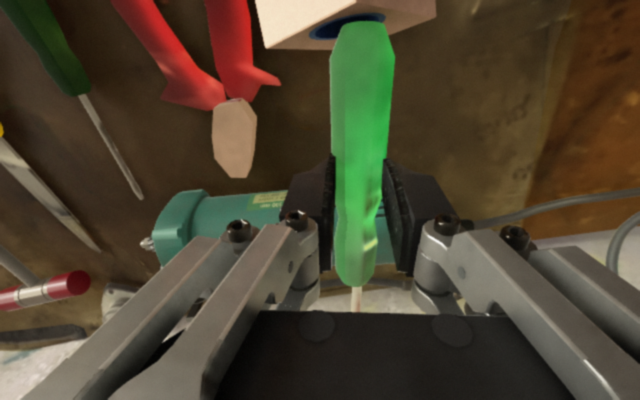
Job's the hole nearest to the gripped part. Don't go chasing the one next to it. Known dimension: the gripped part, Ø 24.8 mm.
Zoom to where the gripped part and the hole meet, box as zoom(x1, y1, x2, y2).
zoom(220, 0, 580, 360)
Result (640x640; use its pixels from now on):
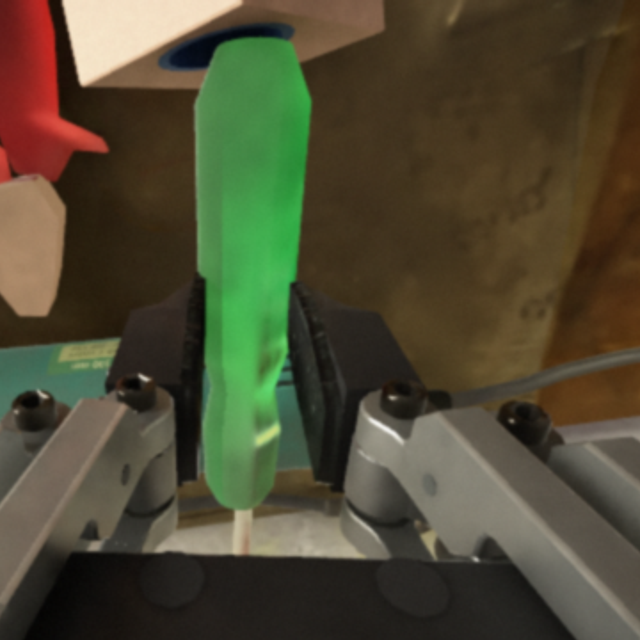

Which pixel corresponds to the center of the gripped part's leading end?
(254, 47)

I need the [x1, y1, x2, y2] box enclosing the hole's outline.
[169, 27, 282, 68]

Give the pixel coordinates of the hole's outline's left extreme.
(168, 63)

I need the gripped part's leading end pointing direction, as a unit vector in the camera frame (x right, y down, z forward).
[0.00, -0.95, -0.30]

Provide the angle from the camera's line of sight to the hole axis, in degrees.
76.7

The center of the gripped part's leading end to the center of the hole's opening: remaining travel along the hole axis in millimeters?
2.9 mm

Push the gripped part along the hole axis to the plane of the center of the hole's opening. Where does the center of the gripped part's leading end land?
(252, 32)

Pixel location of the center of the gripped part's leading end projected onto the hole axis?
(227, 63)

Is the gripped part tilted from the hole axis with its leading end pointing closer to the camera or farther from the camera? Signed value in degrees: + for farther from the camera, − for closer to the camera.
-0.2

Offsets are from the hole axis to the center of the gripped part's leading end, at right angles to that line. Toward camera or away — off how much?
8.3 mm toward the camera.

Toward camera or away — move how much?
8.3 mm away from the camera.
